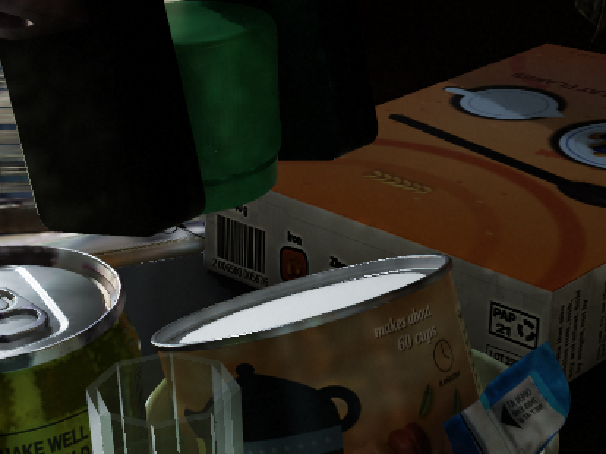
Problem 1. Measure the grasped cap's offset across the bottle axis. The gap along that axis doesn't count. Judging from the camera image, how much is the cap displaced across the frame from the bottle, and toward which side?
4 mm toward the right
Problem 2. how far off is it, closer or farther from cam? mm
farther, 4 mm
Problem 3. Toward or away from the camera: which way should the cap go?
Toward the camera
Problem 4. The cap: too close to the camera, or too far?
Too far
